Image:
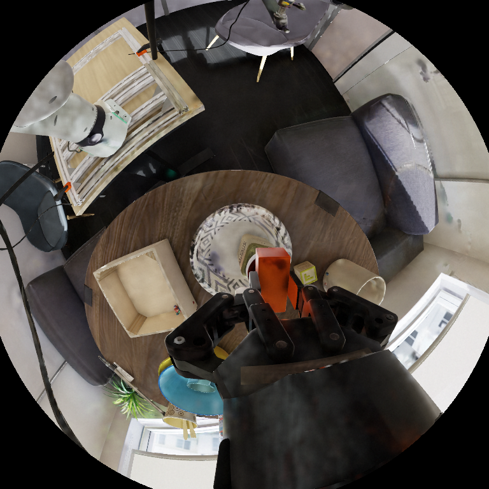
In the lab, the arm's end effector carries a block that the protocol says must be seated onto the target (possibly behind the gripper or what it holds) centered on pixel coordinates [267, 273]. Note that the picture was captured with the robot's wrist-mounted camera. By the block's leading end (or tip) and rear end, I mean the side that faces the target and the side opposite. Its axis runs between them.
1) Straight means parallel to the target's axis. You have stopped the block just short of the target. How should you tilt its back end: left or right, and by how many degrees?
Right, 5°
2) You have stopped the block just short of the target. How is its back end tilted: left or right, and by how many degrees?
Left, 5°
